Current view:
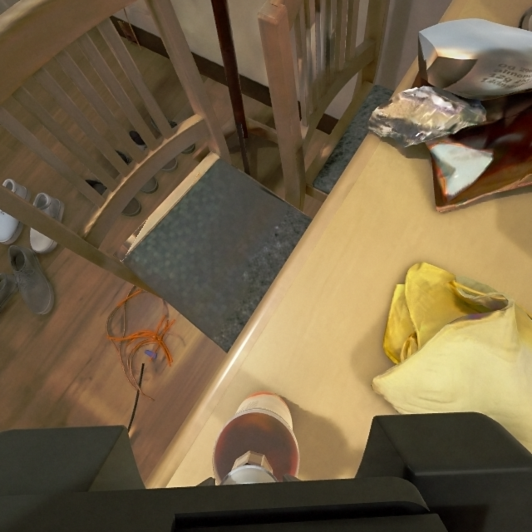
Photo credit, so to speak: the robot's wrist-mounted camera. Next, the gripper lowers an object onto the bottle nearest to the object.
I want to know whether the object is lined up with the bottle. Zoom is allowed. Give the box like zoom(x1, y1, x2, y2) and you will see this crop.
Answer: zoom(170, 372, 330, 532)
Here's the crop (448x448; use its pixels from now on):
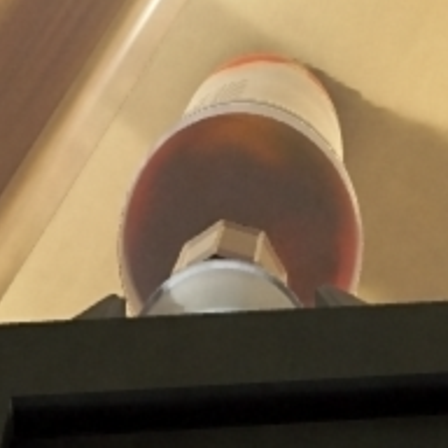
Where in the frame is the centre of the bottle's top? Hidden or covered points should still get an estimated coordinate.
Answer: [221, 316]
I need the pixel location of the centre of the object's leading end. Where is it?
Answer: [221, 371]
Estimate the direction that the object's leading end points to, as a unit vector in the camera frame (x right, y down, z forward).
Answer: [-0.05, 0.32, 0.95]
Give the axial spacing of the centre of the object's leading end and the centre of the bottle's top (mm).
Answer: 43
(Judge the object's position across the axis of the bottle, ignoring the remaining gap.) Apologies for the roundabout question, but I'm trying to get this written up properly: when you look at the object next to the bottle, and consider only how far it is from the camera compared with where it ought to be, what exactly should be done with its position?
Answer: Move it farther from the camera
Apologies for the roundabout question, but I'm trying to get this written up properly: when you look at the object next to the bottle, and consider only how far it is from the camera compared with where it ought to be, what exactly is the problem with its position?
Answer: It's too close to the camera
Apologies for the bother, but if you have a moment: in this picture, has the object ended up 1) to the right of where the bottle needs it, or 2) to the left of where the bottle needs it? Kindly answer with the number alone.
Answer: 1
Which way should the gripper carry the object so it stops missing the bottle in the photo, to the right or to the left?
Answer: It should carry it to the left.
